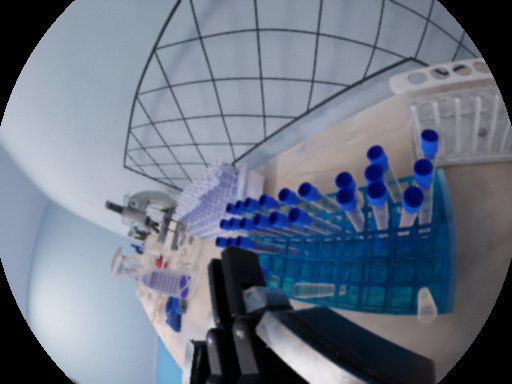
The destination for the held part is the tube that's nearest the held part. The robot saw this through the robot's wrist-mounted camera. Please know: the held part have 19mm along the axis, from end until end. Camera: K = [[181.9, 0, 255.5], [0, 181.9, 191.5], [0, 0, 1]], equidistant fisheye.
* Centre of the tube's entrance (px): (297, 290)
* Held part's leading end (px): (262, 274)
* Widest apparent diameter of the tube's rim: 13 px
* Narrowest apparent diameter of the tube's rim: 11 px
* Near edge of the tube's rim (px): (302, 290)
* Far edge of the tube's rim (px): (292, 290)
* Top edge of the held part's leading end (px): (264, 267)
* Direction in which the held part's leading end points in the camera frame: [0.78, 0.53, 0.35]
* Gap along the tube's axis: 35 mm
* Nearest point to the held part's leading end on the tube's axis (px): (263, 289)
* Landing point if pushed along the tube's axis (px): (295, 278)

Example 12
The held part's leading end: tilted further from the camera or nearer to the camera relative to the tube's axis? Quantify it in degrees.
Can't tell exactly from this view: probably between 12° nearer and 18° further. I'd look again from closer, or from another side.

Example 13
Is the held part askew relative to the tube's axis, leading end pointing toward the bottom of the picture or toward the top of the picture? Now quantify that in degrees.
Can't tell exactly from this view: probably between 9° up and 21° down. A closer look or another angle would help.

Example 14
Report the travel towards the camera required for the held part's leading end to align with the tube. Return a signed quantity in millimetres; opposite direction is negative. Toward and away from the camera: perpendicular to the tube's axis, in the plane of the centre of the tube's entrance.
2

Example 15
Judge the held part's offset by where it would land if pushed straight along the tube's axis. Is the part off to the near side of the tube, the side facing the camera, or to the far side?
far
